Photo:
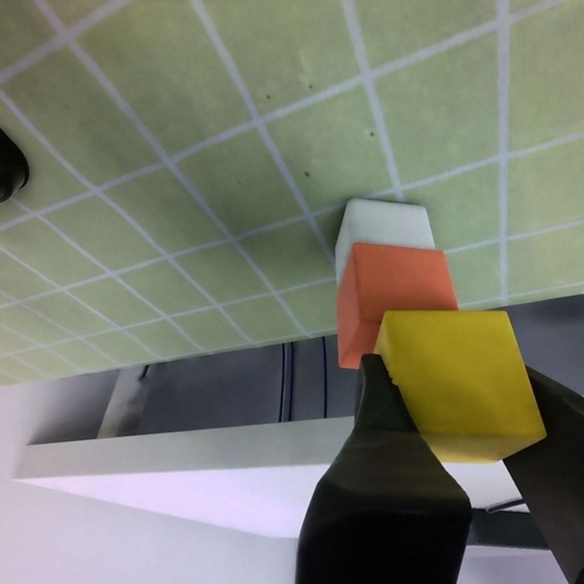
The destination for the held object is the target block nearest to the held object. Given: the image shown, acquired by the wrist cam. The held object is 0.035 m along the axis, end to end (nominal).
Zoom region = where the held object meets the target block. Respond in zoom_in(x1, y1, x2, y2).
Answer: zoom_in(244, 130, 584, 470)
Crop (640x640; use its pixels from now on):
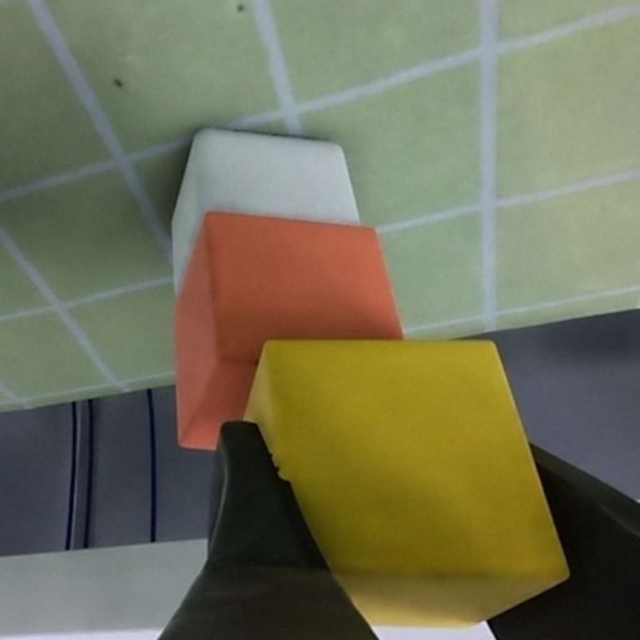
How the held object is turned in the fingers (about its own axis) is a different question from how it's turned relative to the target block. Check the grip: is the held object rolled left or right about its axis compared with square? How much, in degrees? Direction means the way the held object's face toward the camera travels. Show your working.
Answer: Across its leading end, its midline runs from [250, 388] to [454, 389]
Square in the fingers, that would run from [251, 384] to [451, 393]
So it's rolled about 4° left
Answer: left, 4 degrees
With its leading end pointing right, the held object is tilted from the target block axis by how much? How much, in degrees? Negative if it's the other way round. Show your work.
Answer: Leading end at [351, 389]
30 mm back along its center line: [386, 569]
If it were straight, that would be at [386, 567]
The difference has a component of 0.0 px right
At about 7.23 px/mm, that's 0.0 / 7.23 = 0.0 mm
Its tail end leans asin(0.0 / 30) = 0° that way
Answer: 0
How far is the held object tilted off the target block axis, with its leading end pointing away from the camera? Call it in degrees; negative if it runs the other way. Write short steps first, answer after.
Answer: If it were straight, the held object would be seen about 61° from end-on
It's seen about 63° from end-on
Its tail end leans 63 - 61 = 2° away from the camera, so its leading end points towards the camera
Answer: -2
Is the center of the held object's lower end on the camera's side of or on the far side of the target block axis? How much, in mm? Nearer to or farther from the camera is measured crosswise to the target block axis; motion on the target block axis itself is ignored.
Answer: camera's side, 12.0 mm
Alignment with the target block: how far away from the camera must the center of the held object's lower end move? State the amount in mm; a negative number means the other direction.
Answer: 12.0
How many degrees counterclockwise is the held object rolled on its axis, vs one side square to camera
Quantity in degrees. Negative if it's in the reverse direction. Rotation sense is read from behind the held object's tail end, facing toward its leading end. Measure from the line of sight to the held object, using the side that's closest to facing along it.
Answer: -18
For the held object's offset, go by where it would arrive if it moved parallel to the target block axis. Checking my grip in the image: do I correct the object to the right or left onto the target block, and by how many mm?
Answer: Left, 12.0 mm
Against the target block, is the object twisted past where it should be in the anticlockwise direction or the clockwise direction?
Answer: anticlockwise
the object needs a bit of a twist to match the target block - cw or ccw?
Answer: cw
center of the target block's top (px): [286, 417]
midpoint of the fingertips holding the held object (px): [350, 478]
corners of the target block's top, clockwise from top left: [217, 359], [418, 378], [341, 463], [177, 449]
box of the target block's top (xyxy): [177, 359, 418, 463]
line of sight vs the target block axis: 62 degrees
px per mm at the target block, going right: 5.4
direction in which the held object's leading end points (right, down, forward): [0.03, -0.83, 0.56]
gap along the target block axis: 2.3 mm
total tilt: 3 degrees
